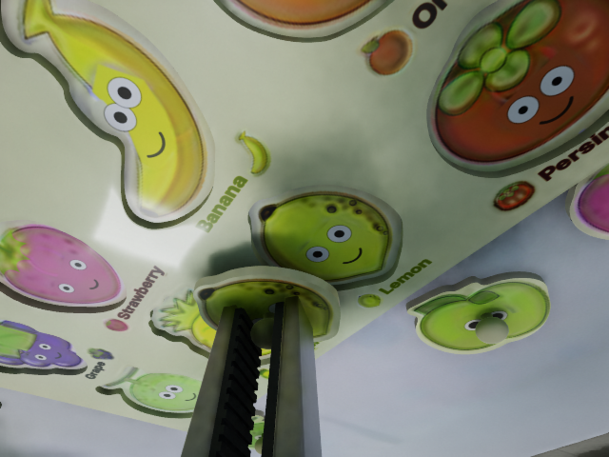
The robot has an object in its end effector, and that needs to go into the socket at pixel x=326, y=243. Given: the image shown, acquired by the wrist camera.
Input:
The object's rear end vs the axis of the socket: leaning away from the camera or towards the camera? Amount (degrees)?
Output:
5° away

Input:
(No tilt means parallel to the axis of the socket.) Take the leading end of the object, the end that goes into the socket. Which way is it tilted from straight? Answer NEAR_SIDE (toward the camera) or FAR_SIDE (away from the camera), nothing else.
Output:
NEAR_SIDE

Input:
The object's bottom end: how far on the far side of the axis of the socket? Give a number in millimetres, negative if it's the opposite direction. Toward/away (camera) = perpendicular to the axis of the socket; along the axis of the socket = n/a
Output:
23

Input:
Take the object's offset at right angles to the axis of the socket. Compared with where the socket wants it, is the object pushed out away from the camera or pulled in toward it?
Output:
Pushed out

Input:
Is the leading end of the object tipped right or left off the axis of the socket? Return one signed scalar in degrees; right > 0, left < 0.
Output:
0

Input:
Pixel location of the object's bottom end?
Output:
[270, 307]

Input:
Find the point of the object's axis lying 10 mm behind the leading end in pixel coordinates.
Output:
[269, 332]

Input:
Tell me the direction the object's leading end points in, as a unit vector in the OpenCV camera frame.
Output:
[0.00, -0.75, 0.66]

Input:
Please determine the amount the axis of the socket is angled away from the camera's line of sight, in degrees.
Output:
46

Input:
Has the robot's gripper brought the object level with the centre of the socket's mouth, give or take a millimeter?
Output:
No

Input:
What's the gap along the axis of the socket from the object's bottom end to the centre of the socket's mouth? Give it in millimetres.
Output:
10 mm

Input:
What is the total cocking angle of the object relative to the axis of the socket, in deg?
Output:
5
